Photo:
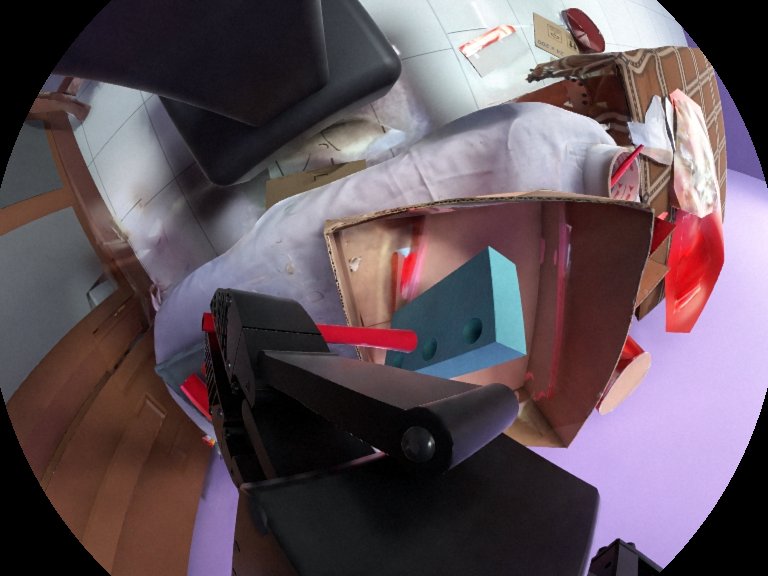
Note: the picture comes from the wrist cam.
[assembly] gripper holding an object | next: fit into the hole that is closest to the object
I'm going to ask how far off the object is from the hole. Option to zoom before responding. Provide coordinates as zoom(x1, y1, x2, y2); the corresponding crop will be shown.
zoom(350, 250, 500, 400)
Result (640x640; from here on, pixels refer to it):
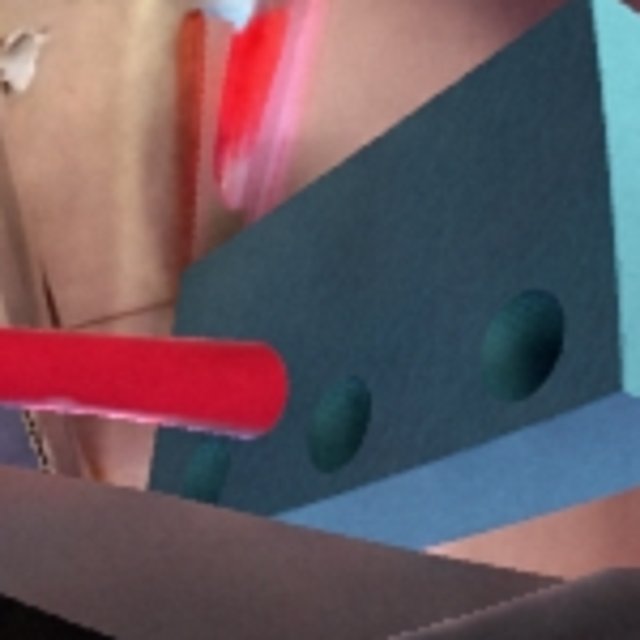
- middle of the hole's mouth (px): [339, 424]
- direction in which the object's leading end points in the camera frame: [0.76, 0.17, 0.62]
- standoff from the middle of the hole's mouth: 20.4 mm
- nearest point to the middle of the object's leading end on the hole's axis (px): [245, 390]
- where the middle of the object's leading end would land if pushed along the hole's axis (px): [345, 424]
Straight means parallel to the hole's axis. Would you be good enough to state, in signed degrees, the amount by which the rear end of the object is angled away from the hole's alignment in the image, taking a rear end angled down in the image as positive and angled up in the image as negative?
+12°
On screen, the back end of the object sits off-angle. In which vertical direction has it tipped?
Down
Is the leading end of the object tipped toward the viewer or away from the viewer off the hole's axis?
away
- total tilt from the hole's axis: 22°
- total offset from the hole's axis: 2.2 mm
